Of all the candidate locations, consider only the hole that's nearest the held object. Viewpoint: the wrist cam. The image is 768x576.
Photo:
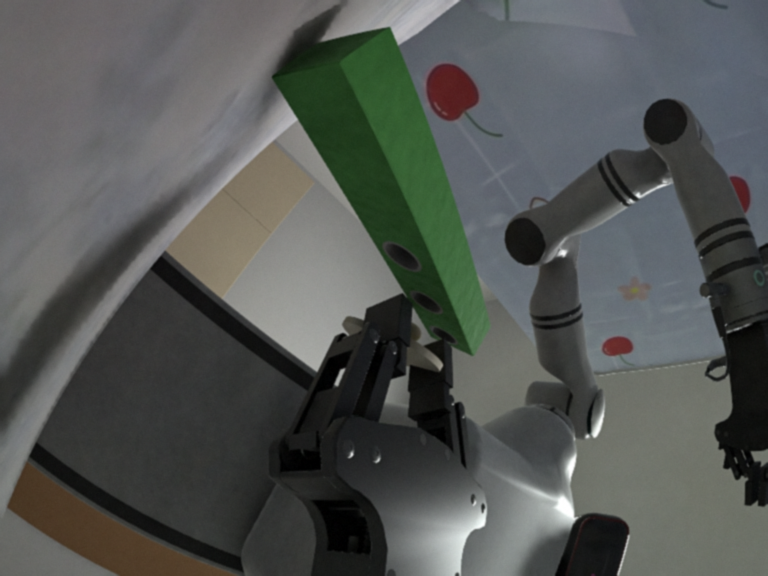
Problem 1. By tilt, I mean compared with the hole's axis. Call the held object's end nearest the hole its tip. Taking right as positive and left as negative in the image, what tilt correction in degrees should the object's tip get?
4°

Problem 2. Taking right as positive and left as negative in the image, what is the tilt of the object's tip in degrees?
-4°

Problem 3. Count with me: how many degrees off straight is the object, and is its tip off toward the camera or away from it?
4 degrees, away from the camera.
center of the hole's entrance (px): (426, 302)
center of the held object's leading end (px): (411, 323)
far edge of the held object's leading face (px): (409, 327)
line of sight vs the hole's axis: 71°
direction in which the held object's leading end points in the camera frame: [0.49, -0.79, 0.37]
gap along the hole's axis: 12.1 mm
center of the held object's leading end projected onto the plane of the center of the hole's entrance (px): (425, 302)
